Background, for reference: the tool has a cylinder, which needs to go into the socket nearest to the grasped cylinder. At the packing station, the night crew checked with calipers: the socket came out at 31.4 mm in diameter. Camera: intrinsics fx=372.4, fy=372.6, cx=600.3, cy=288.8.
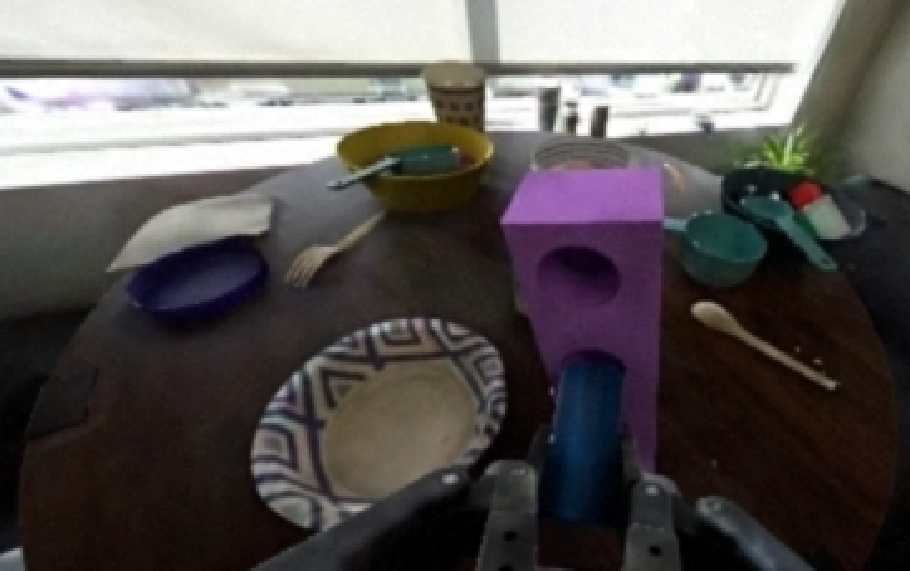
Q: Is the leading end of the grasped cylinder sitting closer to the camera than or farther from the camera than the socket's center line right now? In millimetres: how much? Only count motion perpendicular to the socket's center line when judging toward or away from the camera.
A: 0 mm

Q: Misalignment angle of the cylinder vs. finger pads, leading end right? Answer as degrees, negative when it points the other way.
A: +1

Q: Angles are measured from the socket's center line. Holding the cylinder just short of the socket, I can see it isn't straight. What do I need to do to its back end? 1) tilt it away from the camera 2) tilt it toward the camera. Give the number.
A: 2

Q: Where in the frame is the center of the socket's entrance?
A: [592, 369]

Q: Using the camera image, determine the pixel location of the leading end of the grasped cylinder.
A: [593, 374]

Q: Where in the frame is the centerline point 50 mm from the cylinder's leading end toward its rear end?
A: [578, 495]

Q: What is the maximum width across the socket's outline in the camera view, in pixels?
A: 66 px

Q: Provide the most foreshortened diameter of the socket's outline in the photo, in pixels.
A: 39 px

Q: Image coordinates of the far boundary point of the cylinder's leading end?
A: [591, 387]

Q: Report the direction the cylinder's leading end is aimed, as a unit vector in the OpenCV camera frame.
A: [0.10, -0.78, 0.62]

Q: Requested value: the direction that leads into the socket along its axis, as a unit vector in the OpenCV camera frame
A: [0.10, -0.68, 0.73]

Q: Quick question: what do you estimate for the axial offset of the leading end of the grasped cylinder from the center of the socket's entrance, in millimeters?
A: 3 mm

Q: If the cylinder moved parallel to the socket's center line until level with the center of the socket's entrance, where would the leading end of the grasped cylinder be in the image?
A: [593, 369]

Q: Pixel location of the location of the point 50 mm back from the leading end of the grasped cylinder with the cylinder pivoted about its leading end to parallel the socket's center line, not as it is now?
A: [578, 489]
